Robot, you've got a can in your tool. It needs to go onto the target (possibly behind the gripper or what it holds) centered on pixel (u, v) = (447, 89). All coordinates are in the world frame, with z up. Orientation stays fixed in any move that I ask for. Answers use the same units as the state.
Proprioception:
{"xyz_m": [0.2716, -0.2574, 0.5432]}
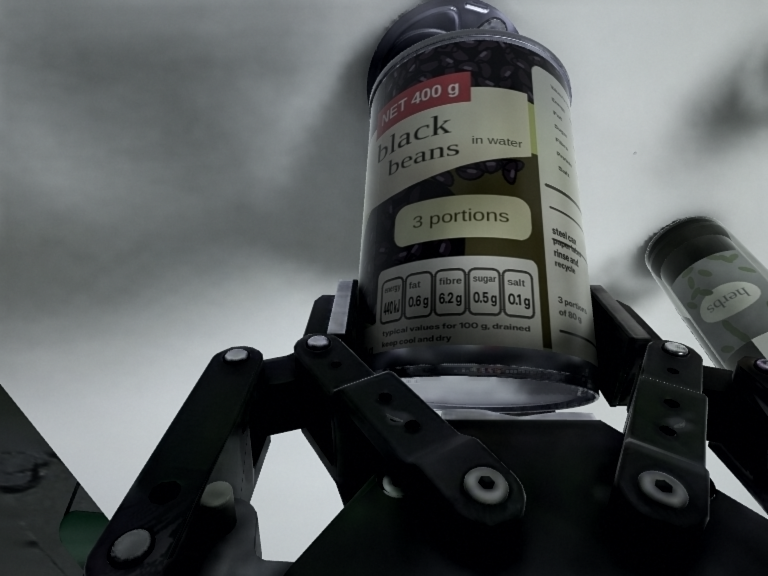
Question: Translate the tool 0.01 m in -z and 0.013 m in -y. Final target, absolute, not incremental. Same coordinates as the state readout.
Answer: [0.2716, -0.2704, 0.5332]
